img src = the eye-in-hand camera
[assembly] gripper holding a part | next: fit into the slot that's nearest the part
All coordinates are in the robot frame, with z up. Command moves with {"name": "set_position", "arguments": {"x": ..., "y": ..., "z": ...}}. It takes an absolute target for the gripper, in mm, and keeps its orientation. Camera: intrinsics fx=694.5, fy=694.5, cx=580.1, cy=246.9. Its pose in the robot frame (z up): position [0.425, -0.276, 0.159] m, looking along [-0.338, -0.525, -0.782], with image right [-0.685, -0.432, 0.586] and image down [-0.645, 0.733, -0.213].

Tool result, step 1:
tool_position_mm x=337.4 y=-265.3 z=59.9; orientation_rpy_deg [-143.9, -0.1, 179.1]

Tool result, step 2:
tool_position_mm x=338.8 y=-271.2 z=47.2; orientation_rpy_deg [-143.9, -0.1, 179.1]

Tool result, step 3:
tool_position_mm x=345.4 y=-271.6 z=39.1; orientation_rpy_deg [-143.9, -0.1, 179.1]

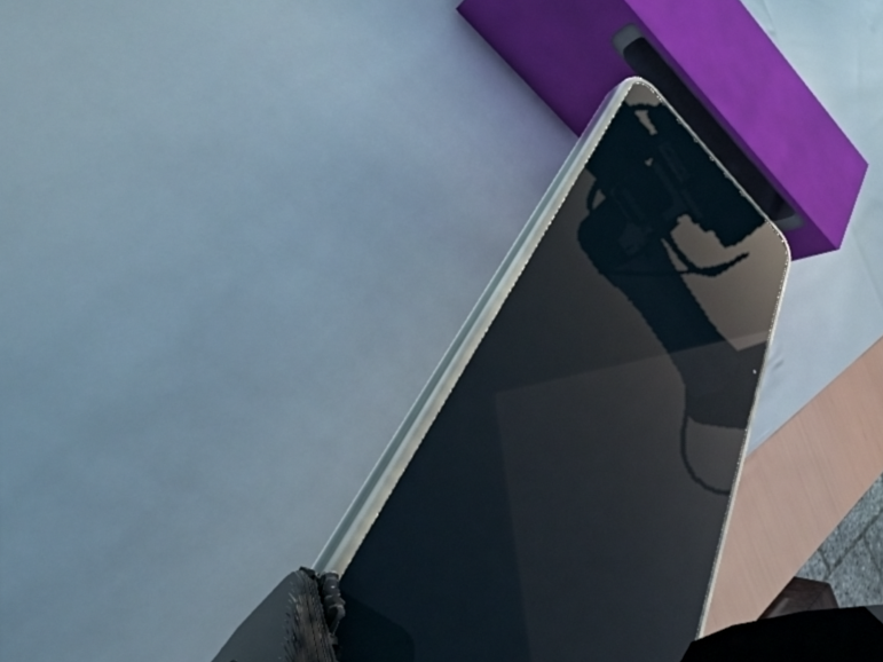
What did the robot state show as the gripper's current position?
x=345.4 y=-271.6 z=39.1

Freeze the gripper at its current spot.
{"name": "set_position", "arguments": {"x": 345.4, "y": -271.6, "z": 39.1}}

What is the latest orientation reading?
[-143.9, -0.1, 179.1]

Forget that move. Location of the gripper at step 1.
x=337.4 y=-265.3 z=59.9

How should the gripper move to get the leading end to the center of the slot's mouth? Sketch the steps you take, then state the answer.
Now at x=345.4 y=-271.6 z=39.1
Move by x=1.8 y=-15.3 z=-4.6
x: 345.4 + 1.8 = 347.2
y: -271.6 - 15.3 = -286.9
z: 39.1 - 4.6 = 34.5
=> {"name": "set_position", "arguments": {"x": 347.2, "y": -286.9, "z": 34.5}}
